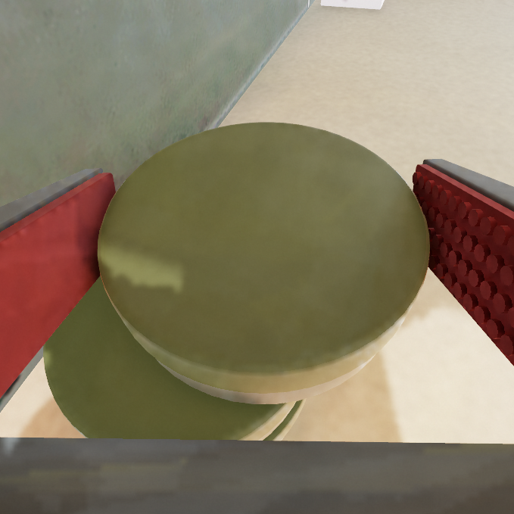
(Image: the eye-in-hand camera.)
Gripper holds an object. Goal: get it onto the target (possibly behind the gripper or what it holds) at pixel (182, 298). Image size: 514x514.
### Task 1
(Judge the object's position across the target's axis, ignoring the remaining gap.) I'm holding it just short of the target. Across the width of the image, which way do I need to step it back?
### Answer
To the left.

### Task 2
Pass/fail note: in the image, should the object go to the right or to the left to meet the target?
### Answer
To the left

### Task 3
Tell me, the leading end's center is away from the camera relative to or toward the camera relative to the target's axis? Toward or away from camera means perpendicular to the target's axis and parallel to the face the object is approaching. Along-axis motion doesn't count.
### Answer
away

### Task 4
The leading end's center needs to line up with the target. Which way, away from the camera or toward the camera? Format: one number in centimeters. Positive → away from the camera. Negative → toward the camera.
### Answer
-0.3

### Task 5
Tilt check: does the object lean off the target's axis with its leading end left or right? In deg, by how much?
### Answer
left, 1°

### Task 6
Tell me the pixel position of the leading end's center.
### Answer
(261, 267)

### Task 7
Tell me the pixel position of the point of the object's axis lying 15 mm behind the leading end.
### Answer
(260, 234)

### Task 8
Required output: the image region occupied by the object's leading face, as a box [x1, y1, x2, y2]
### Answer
[132, 182, 396, 405]

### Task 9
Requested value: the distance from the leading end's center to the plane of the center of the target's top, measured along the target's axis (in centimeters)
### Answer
0.1 cm

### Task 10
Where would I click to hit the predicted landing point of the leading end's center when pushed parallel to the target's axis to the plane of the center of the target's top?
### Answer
(261, 270)

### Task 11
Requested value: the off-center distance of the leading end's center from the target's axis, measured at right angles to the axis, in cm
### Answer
2.4 cm
